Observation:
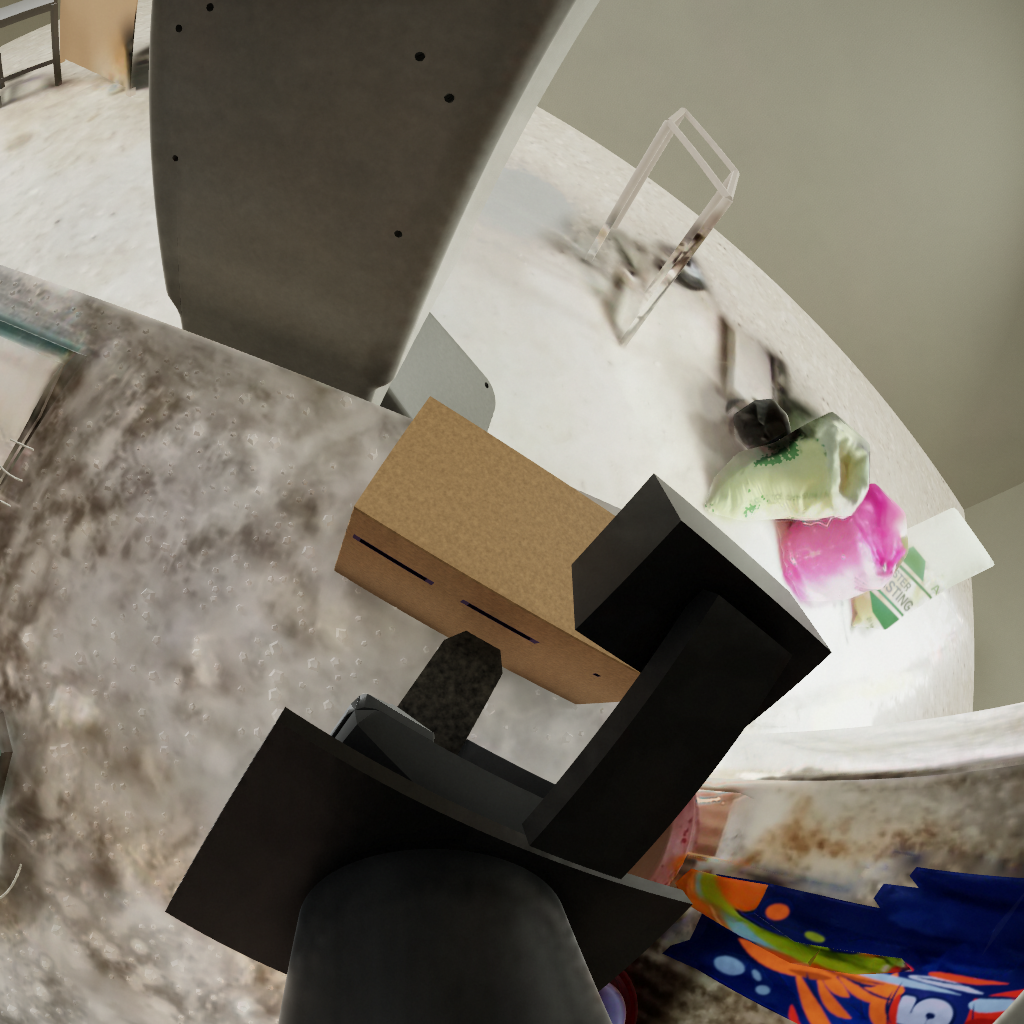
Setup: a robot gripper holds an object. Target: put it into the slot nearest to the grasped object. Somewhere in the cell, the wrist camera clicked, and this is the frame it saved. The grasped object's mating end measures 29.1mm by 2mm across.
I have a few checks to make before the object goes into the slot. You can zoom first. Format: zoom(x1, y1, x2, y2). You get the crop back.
zoom(390, 590, 590, 790)
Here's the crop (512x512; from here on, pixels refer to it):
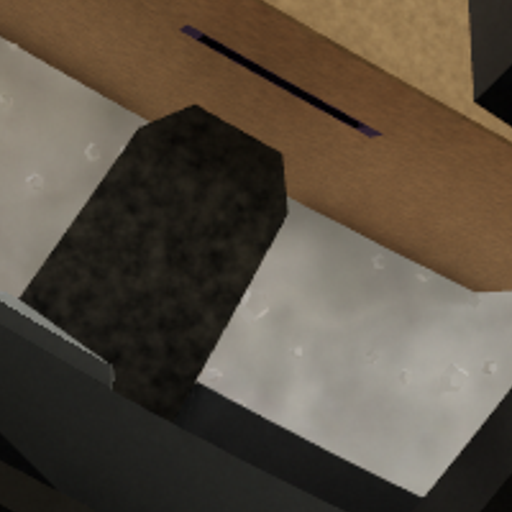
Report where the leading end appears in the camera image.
[238, 130]
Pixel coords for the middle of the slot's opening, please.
[282, 83]
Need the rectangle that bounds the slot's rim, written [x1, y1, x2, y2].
[196, 34, 366, 129]
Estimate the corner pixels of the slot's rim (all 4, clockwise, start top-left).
[196, 39], [204, 34], [366, 126], [356, 129]
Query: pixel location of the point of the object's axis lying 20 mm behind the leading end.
[173, 235]
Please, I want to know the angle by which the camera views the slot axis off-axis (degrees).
72°
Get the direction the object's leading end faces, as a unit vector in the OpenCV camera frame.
[0.48, -0.73, 0.48]
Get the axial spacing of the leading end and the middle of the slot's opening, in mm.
10.4 mm
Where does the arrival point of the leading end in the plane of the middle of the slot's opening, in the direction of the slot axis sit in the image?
[264, 74]
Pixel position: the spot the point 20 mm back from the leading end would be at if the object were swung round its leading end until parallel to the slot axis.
[185, 242]
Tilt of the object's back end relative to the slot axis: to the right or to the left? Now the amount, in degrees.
left, 6°
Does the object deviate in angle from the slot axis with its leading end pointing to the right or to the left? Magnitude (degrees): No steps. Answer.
right, 6°
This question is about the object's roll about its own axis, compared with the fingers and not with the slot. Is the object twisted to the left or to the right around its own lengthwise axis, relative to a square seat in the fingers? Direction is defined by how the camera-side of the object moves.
left
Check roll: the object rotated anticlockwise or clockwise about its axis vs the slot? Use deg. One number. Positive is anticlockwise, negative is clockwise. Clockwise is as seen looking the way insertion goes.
20
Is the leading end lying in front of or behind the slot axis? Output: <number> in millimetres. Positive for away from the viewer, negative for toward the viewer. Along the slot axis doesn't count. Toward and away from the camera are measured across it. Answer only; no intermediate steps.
-0.5
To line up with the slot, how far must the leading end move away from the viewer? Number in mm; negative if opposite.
0.5
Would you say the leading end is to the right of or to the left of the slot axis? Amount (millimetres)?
left, 3.2 mm
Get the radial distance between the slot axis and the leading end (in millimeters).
3.3 mm
